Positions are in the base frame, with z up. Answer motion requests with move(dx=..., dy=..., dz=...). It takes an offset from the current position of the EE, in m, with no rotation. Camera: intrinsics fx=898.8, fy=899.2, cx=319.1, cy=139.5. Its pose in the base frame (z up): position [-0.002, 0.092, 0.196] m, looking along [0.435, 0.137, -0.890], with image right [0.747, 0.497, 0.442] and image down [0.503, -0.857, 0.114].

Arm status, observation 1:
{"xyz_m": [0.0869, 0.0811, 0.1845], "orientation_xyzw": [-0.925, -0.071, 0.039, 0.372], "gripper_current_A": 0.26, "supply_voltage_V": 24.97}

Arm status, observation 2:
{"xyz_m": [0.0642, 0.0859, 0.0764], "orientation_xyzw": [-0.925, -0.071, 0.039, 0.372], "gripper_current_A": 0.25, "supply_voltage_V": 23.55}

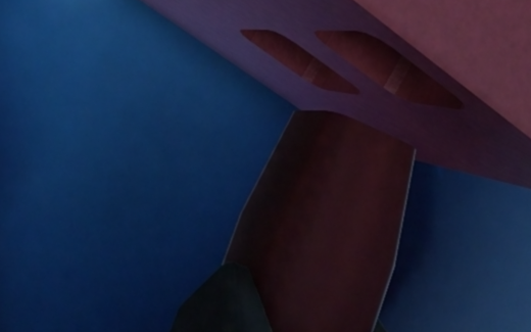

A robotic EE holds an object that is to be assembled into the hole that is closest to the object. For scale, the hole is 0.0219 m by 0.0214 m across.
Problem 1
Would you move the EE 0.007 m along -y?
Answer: move(dx=0.0000, dy=-0.0070, dz=0.0000)

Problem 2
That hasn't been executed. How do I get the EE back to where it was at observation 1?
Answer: move(dx=0.0227, dy=-0.0048, dz=0.1081)

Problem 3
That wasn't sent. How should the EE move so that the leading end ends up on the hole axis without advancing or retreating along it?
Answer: move(dx=0.0010, dy=0.0000, dz=-0.0022)
